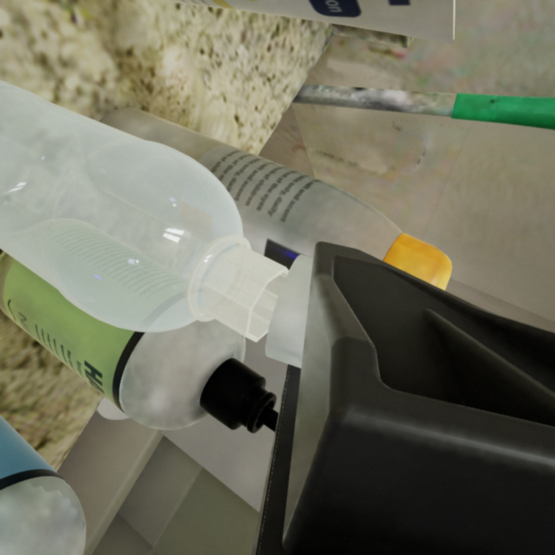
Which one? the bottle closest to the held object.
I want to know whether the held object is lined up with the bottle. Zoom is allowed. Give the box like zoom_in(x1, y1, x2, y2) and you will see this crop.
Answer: zoom_in(200, 240, 360, 400)
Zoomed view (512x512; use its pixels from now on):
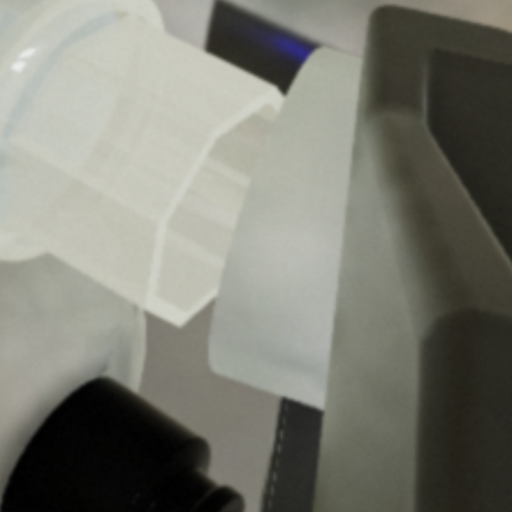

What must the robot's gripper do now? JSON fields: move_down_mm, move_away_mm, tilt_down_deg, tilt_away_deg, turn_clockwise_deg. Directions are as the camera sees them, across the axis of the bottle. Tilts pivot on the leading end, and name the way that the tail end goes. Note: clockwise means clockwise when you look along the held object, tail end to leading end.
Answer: {"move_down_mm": 1.8, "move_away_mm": 2.0, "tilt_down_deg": 9, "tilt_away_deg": -12, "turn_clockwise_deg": 0}

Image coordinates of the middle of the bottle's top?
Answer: x=226, y=208

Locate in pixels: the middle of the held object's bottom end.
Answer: x=270, y=208

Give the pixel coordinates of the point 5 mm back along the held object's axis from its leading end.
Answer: x=326, y=227

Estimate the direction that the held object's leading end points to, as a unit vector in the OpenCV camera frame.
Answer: [-0.93, -0.30, 0.19]

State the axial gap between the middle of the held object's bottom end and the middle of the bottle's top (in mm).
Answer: 4.3 mm

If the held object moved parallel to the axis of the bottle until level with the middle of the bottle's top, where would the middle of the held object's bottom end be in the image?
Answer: x=229, y=186

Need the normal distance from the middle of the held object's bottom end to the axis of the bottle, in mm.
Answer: 2.7 mm
